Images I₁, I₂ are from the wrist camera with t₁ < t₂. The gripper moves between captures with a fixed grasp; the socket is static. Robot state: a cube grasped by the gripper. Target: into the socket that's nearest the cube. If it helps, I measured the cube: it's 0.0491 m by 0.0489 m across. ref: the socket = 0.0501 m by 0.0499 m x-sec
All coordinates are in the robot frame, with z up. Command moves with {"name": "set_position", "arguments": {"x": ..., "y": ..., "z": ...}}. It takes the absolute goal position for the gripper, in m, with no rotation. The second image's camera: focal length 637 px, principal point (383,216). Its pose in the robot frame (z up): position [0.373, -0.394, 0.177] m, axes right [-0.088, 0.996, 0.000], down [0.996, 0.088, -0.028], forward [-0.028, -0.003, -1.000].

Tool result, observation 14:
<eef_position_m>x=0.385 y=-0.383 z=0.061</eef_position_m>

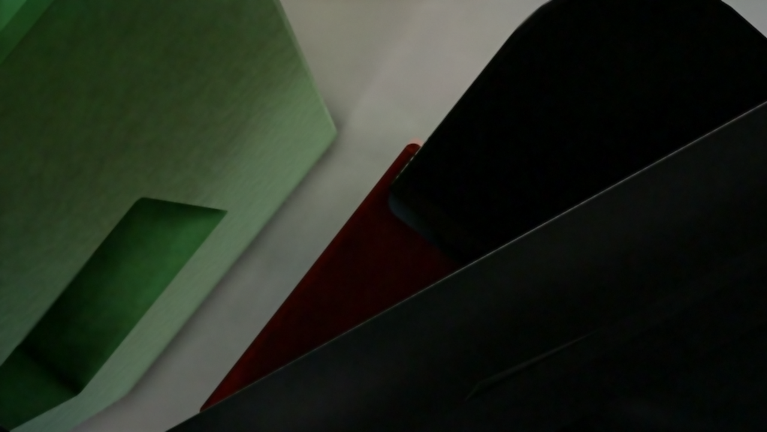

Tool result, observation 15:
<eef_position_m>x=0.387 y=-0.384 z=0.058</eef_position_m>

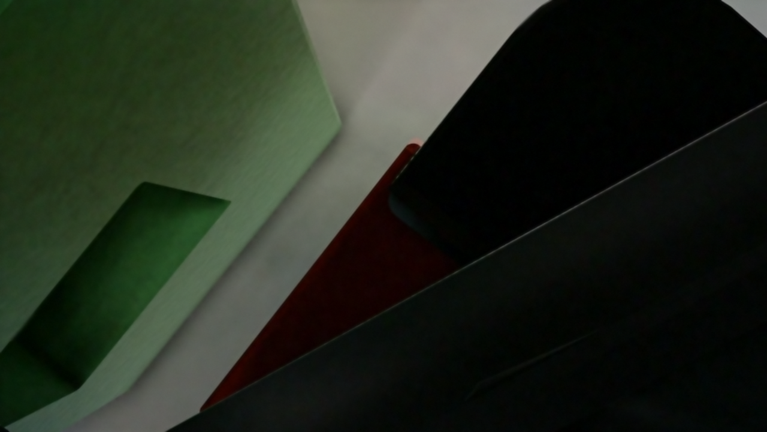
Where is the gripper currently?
x=0.387 y=-0.384 z=0.058

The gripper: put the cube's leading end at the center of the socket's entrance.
{"name": "set_position", "arguments": {"x": 0.400, "y": -0.420, "z": 0.060}}

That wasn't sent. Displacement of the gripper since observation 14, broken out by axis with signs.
x=0.002 y=-0.001 z=-0.003

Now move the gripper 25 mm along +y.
{"name": "set_position", "arguments": {"x": 0.387, "y": -0.359, "z": 0.058}}
